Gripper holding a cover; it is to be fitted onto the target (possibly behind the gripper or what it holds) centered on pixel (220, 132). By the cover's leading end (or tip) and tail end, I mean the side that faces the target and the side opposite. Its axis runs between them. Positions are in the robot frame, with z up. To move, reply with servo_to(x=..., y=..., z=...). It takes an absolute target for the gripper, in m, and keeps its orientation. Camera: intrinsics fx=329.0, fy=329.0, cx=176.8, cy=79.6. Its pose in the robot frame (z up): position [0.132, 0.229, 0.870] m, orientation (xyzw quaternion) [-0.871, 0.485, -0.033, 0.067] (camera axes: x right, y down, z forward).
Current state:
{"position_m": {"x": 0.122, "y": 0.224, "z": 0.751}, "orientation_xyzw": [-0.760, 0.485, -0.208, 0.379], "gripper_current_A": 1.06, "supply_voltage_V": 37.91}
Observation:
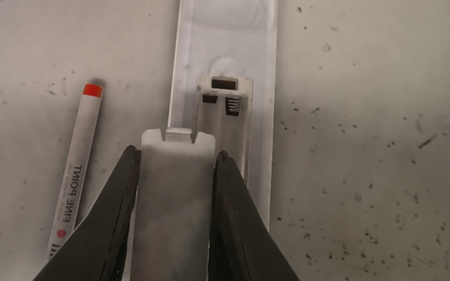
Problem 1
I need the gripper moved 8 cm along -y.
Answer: servo_to(x=0.122, y=0.144, z=0.751)
